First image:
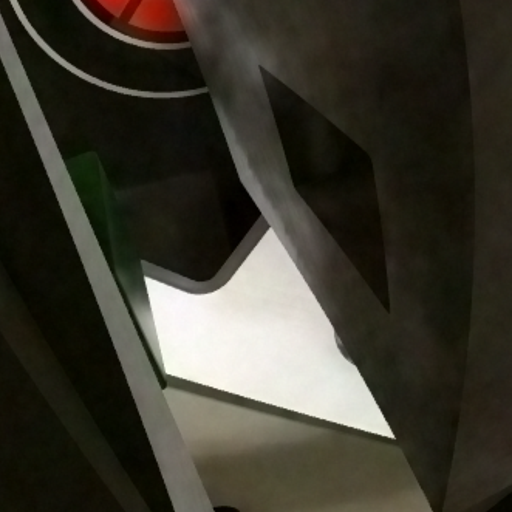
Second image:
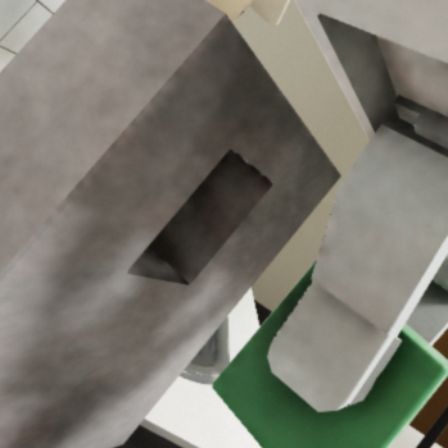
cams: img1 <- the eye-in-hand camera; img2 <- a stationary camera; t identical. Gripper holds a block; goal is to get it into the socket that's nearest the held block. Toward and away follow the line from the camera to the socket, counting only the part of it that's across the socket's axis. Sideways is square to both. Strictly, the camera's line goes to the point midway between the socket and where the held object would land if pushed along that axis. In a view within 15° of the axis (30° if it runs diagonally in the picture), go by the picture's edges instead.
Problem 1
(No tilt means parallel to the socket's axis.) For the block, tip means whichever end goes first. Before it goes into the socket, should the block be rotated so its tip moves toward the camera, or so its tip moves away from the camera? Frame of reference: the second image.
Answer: It should be rotated so its tip moves toward the camera.
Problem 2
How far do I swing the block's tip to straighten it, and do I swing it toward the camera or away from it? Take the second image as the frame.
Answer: 3°, toward the camera
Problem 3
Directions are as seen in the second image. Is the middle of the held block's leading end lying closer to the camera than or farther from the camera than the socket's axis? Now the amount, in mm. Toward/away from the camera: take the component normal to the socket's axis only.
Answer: farther, 5.9 mm
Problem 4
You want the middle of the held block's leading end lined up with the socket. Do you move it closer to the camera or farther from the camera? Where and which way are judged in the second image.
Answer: closer
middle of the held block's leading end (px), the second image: (286, 323)
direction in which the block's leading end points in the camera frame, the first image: [0.94, -0.32, -0.12]
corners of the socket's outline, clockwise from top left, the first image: (257, 63), (371, 156), (390, 316), (294, 188)
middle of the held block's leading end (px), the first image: (129, 258)
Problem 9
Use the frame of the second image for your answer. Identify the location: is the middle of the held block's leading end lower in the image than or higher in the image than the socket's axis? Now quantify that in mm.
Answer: lower, 5.3 mm
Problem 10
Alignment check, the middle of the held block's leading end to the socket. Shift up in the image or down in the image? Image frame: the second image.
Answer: up
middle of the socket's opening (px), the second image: (208, 223)
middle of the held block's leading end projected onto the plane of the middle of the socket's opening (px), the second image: (202, 245)
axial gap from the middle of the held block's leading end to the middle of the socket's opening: 33.2 mm
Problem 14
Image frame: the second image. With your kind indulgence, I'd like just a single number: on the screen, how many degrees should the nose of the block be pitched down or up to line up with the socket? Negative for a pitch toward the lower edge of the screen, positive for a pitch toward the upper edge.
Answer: -2°
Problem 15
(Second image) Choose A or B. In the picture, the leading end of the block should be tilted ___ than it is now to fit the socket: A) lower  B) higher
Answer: A
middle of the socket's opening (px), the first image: (322, 176)
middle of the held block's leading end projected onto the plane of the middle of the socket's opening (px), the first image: (311, 182)
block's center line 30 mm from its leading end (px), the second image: (375, 411)
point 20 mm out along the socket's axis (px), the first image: (203, 225)
